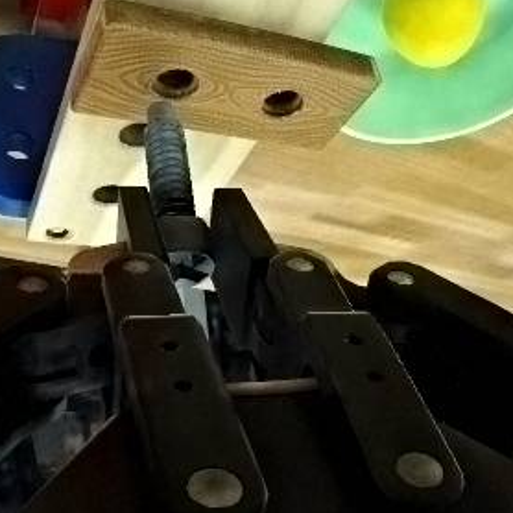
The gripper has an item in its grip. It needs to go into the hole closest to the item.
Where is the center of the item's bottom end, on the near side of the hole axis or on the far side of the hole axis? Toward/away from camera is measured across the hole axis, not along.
near side
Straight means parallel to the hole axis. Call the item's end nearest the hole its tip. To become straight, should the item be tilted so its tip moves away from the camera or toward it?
It should be tilted so its tip moves toward the camera.
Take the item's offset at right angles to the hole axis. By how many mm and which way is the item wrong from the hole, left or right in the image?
5 mm left
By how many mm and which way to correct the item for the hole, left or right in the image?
5 mm right
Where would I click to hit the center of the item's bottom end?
(160, 110)
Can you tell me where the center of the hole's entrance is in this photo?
(175, 85)
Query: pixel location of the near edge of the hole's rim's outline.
(173, 70)
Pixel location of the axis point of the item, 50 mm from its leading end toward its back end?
(178, 263)
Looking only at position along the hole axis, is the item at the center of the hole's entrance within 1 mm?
no
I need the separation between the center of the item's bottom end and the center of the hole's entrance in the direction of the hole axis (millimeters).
10 mm
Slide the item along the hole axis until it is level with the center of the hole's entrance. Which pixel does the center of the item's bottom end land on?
(157, 82)
